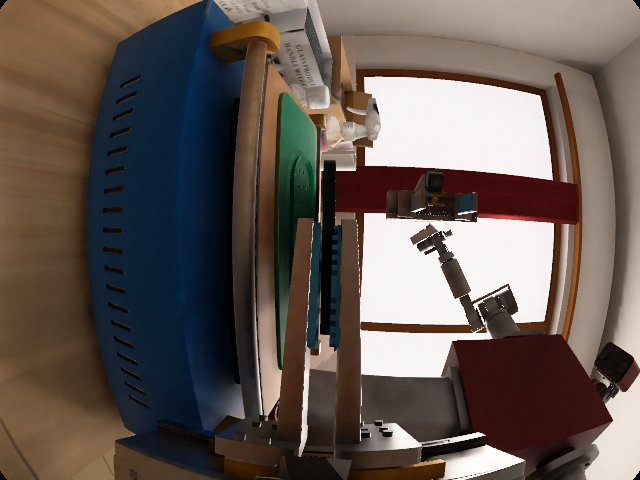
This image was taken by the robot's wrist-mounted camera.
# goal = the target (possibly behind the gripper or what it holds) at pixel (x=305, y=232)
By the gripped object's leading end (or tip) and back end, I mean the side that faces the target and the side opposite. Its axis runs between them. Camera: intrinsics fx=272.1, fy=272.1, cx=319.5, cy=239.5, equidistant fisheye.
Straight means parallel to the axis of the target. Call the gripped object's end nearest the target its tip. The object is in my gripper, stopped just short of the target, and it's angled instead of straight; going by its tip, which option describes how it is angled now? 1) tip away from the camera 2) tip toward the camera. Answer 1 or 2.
2
